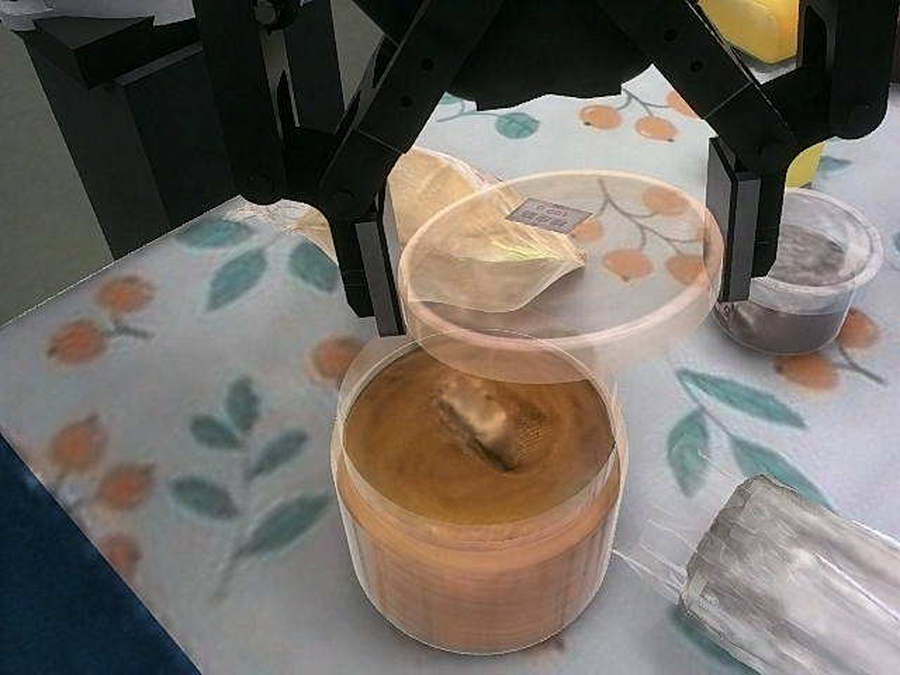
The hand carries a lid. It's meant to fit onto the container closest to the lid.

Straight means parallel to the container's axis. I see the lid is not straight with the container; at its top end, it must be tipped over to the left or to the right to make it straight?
It must be tipped to the right.
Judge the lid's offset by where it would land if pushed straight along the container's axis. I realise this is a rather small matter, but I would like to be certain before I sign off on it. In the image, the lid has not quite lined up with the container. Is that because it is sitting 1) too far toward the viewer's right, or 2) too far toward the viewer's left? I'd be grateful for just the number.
1
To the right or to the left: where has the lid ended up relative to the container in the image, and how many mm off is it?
To the right, 19.8 mm
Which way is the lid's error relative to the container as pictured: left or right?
Right
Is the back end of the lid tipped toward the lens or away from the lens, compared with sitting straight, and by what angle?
Away from the lens, 9.4°
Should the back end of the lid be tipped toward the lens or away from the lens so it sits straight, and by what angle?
Toward the lens, 9.4°
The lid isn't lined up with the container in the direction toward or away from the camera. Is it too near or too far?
Too far
